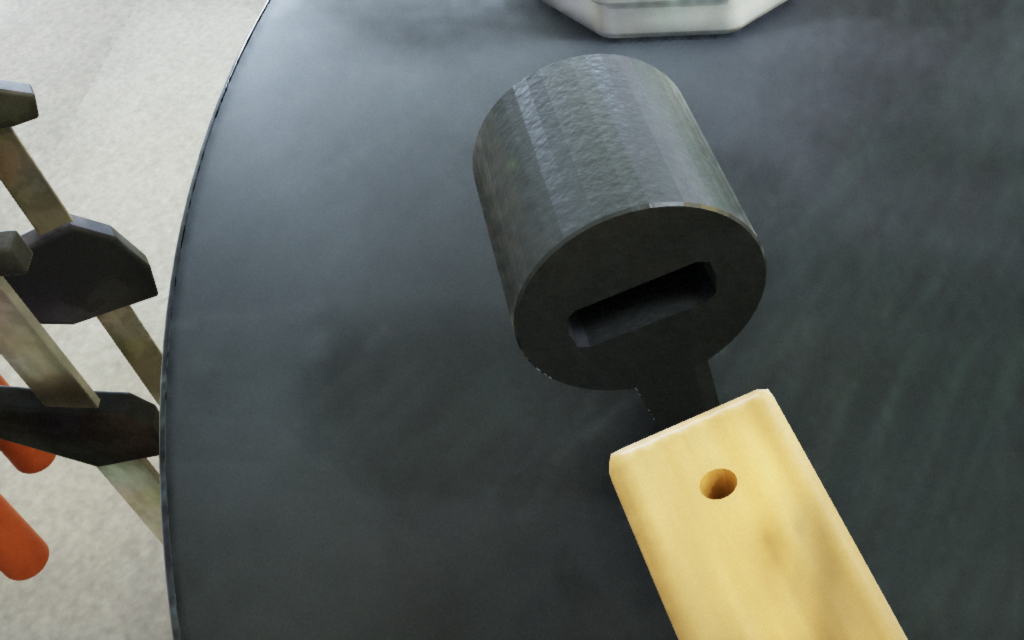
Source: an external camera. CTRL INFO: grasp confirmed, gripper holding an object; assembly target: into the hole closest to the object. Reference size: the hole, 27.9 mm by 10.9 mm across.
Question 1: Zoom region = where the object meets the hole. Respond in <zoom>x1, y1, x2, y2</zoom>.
<zoom>190, 40, 790, 640</zoom>
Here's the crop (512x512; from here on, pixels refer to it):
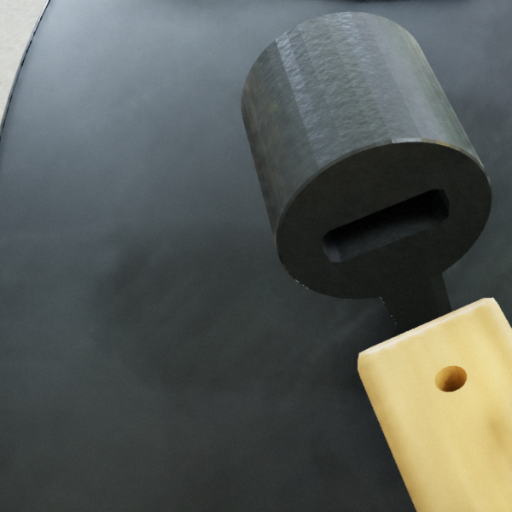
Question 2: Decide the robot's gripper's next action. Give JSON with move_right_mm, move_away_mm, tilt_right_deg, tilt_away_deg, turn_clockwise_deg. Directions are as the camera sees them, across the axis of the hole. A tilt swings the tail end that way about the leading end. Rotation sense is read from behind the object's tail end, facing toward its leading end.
{"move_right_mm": 0.5, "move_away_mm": 8.6, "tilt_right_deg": -4, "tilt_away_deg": 0, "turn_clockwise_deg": -2}
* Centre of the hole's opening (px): (385, 227)
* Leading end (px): (424, 333)
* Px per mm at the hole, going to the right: 4.8
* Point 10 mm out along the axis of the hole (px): (399, 261)
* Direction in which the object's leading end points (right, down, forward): [-0.26, -0.68, 0.69]
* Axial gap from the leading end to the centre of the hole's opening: 34.0 mm
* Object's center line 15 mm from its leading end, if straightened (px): (452, 405)
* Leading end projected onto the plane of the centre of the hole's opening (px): (373, 201)
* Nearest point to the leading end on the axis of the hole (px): (436, 357)
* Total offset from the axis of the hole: 8.6 mm
